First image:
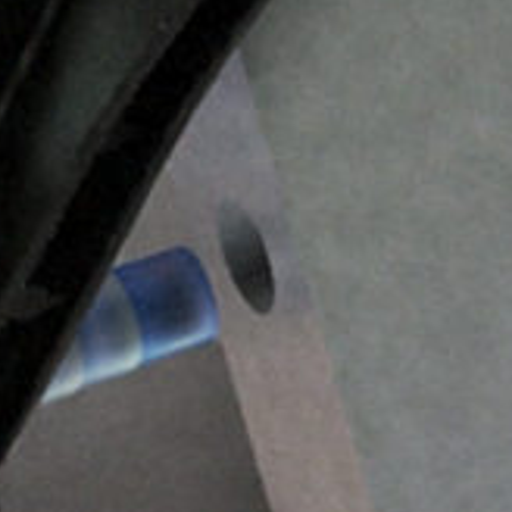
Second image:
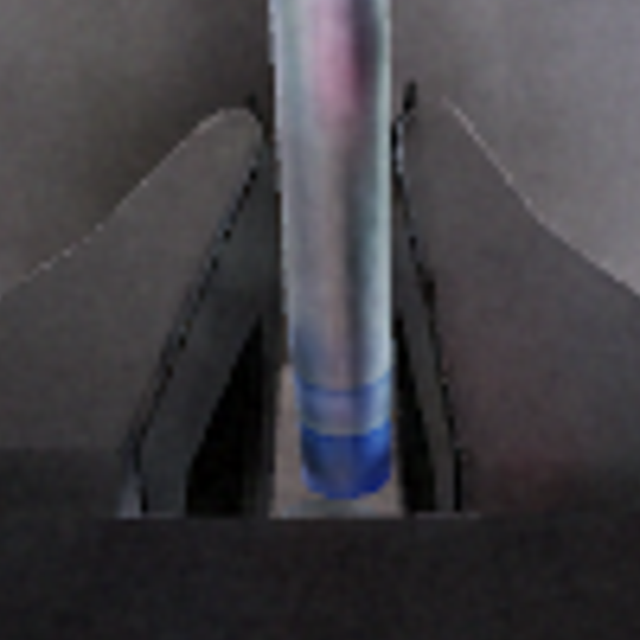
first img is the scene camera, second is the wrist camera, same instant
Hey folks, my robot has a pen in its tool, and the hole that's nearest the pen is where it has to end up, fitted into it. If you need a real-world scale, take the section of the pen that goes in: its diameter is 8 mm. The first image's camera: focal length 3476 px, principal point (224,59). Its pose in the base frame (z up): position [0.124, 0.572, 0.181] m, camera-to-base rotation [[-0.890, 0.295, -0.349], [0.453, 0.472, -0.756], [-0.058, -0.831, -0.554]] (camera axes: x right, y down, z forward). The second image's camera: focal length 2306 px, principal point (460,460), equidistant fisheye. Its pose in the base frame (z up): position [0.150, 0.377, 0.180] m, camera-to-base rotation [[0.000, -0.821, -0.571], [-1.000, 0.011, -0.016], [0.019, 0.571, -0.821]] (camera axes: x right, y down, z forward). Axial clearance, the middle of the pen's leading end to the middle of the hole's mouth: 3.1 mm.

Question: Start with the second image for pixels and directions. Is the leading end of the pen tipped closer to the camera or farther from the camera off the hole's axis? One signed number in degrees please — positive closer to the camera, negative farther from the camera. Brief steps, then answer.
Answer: If it were straight, the pen would be seen about 55° from end-on
It's seen about 53° from end-on
Its back end leans 55 - 53 = 2° closer to the camera, so its leading end points farther from the camera
So: -2

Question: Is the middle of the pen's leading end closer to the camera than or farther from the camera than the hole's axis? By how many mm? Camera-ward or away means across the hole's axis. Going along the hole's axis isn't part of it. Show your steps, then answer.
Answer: The second image: leading end at (346,476), hole at (327,529)
The first image: leading end at (201,292), hole at (245,255)
Let g be the gap along the axis, d the offset away from the second image's camera, and s the offset to the right in the second image
s ≈ 1.7 mm
In the second image it looks 4.3 mm out along the axis: 0.8 g + 0.59 d = 4.3
In the first image it looks 1.5 mm across the axis (down is positive): 0.8 d - 0.6 s = 1.5
Solving: g = 3.1 mm, d = 3.2 mm
So: farther, 3.2 mm

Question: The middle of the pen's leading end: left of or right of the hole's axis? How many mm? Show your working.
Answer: Leading end at (346,476), hole at (327,529)
Gap along the axis ≈ 3.1 mm
Pushed straight in, it lands at (347,506)
Its miss has a component of 21.0 px right
Scale that way ≈ 12.01 px/mm
Offset = 21.0 / 12.01 = 1.7 mm
So: right, 1.7 mm
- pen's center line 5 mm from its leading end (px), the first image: (141,311)
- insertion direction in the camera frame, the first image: [0.89, -0.30, 0.35]
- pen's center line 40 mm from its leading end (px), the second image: (330,42)
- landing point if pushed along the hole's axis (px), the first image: (237,279)
